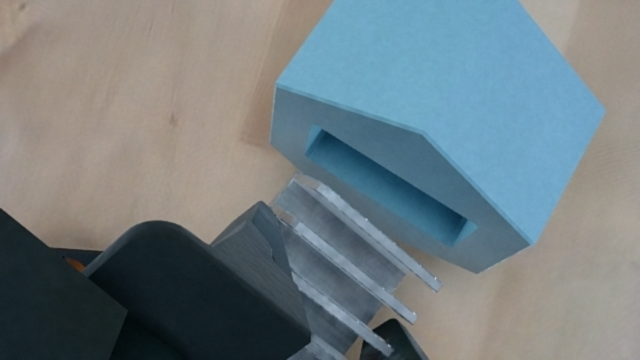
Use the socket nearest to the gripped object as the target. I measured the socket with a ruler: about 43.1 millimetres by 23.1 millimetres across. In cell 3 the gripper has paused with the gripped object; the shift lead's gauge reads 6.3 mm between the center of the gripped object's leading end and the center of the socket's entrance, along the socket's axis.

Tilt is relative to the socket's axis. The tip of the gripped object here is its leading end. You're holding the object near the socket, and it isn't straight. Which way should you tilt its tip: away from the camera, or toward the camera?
away
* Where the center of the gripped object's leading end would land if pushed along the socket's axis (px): x=381, y=206
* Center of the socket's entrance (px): x=385, y=188
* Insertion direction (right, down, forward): [0.53, -0.80, 0.30]
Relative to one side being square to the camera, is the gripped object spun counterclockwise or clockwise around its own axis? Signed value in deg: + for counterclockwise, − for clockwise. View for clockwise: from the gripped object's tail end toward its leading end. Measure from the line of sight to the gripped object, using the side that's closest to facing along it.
-27
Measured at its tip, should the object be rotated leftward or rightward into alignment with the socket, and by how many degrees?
Leftward, 6°
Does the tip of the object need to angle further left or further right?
Further left
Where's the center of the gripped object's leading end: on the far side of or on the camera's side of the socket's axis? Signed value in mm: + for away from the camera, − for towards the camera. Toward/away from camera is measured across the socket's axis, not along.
+12.5
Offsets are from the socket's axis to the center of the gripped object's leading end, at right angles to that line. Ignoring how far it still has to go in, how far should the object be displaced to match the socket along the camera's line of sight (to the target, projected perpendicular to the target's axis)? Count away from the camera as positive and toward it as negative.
-12.5 mm
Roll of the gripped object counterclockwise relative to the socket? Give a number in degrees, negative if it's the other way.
-26
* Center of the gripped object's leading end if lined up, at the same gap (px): x=371, y=210
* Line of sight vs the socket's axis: 70°
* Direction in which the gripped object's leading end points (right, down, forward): [0.62, -0.78, 0.10]
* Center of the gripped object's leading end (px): x=369, y=226
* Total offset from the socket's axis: 12.6 mm
